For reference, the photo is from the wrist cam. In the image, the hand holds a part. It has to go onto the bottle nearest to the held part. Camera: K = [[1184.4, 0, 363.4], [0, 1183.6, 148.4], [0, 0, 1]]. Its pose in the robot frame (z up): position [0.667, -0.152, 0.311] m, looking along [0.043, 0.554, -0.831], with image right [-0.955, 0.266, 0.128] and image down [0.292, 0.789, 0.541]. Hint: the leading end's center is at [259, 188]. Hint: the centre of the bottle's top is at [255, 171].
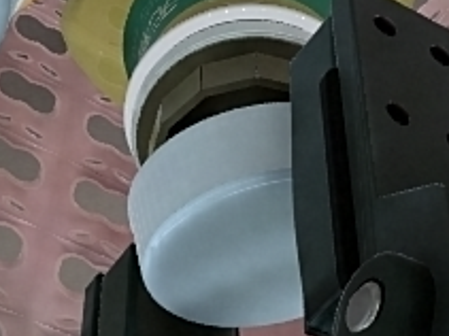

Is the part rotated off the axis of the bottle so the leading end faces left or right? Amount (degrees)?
Left, 7 deg
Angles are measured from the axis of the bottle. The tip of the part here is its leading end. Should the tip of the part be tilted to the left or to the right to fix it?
The tip should be tilted to the right.
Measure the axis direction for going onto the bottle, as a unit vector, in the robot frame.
[0.00, 0.00, -1.00]
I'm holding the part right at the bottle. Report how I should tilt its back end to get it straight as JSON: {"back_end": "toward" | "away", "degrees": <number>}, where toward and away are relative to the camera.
{"back_end": "toward", "degrees": 19}
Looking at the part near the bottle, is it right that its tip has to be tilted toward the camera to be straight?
No
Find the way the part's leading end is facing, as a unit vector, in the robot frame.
[0.04, -0.33, -0.94]
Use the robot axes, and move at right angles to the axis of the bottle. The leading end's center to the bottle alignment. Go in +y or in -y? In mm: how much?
+y, 2.6 mm
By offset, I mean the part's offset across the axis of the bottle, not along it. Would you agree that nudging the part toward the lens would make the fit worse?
Yes
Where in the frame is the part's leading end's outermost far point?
[261, 260]
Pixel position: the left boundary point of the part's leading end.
[128, 214]
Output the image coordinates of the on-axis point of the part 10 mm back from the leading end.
[272, 243]
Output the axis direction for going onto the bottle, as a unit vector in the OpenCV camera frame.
[-0.13, -0.54, 0.83]
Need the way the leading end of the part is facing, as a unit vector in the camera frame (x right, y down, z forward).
[-0.25, -0.76, 0.60]
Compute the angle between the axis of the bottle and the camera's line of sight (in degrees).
34 deg
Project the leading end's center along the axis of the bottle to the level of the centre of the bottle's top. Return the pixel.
[255, 156]
